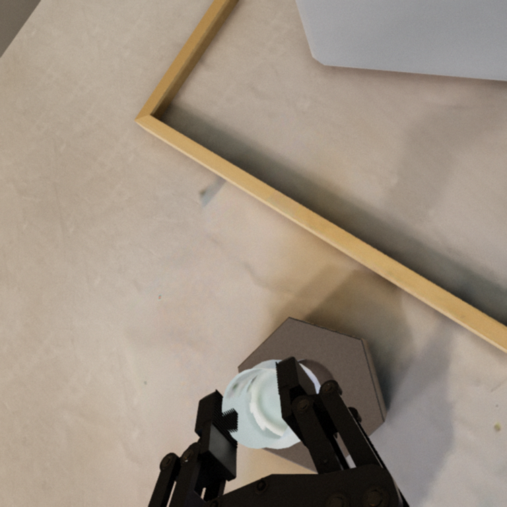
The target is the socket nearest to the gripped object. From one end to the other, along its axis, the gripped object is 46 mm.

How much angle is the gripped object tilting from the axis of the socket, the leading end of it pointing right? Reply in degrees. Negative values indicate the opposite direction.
1
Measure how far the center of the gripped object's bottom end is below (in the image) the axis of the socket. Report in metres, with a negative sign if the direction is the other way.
-0.0038
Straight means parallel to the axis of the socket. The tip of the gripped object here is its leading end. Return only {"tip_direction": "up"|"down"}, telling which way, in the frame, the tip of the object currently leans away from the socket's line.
{"tip_direction": "down"}
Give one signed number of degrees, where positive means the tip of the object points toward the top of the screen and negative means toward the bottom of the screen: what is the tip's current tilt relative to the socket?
-2
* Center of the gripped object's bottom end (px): (287, 400)
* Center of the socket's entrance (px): (305, 392)
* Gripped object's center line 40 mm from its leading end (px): (260, 408)
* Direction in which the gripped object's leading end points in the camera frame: [0.35, 0.23, 0.91]
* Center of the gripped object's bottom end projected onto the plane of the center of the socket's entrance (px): (316, 387)
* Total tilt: 2 degrees
